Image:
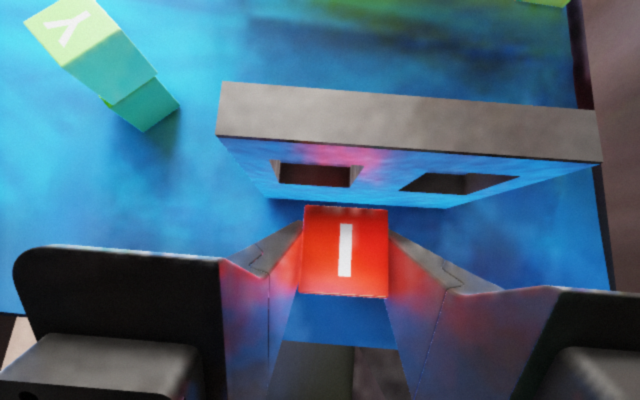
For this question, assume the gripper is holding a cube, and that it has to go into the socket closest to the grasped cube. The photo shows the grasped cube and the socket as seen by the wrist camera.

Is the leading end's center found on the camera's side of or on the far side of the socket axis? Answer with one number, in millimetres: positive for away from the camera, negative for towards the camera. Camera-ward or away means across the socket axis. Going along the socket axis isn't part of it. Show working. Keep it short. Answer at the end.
Leading end at (342, 214), socket at (315, 175)
Gap along the axis ≈ 15.5 mm
Pushed straight in, it lands at (343, 177)
Its miss has a component of 0.3 px away from the camera
Scale that way ≈ 0.67 px/mm
Offset = 0.3 / 0.67 = 0.4 mm
Answer: 0.4

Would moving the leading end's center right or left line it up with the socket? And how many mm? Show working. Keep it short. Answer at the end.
Leading end at (342, 214), socket at (315, 175)
Gap along the axis ≈ 15.5 mm
Pushed straight in, it lands at (343, 177)
Its miss has a component of 28.3 px right
Scale that way ≈ 2.38 px/mm
Offset = 28.3 / 2.38 = 11.9 mm
Answer: 11.9 mm left

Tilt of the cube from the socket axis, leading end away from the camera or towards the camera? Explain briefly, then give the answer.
If it were straight, the cube would be seen about 82° from end-on
It's seen about 80° from end-on
Its back end leans 82 - 80 = 2° towards the camera, so its leading end points away from the camera
Answer: away

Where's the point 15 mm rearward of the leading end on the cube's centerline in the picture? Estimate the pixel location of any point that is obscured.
(340, 251)

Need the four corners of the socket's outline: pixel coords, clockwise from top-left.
(268, 159), (365, 165), (349, 187), (278, 183)

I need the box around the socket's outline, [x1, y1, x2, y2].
[268, 159, 365, 187]

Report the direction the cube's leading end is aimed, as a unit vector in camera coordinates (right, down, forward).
[0.06, -0.97, 0.23]

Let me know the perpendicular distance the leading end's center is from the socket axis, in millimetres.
11.9
